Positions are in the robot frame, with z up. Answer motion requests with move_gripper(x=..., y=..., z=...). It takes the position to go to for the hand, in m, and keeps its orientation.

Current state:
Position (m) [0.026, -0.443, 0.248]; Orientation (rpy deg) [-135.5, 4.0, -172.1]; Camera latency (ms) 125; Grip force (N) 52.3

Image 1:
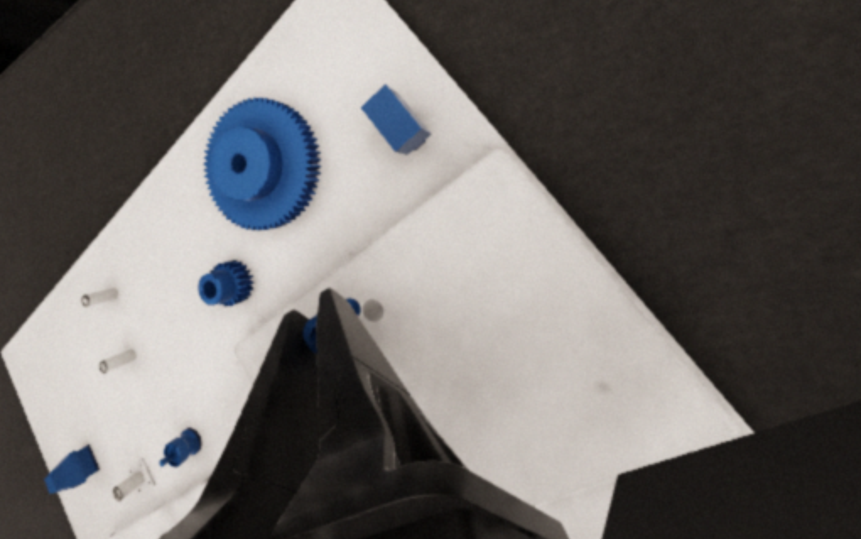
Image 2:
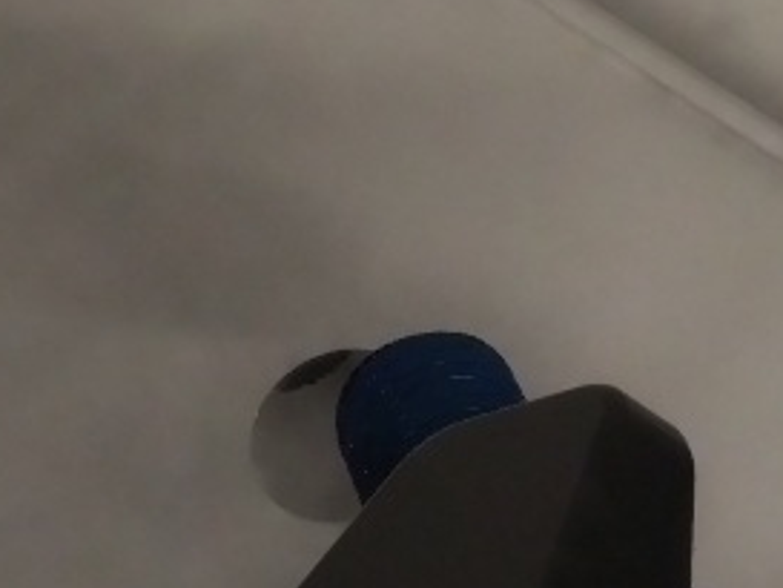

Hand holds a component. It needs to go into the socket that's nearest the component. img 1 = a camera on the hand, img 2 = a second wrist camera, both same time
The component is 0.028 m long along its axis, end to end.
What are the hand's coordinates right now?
[0.026, -0.443, 0.248]
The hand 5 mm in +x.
move_gripper(x=0.031, y=-0.443, z=0.248)
